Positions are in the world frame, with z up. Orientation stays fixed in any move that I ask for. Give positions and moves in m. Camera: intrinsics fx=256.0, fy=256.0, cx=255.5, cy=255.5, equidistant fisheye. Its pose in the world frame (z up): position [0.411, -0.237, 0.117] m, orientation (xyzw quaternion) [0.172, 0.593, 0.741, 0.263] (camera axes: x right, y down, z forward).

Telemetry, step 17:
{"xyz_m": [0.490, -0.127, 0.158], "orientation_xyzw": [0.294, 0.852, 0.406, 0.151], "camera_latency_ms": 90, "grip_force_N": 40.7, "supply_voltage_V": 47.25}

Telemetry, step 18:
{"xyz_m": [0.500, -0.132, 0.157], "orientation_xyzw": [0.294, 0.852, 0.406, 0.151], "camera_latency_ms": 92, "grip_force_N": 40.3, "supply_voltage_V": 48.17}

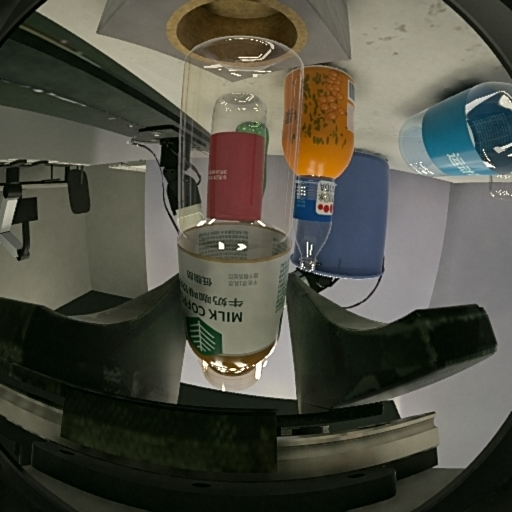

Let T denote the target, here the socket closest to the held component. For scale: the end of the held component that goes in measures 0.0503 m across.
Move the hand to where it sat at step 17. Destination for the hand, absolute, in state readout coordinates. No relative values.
[0.490, -0.127, 0.158]
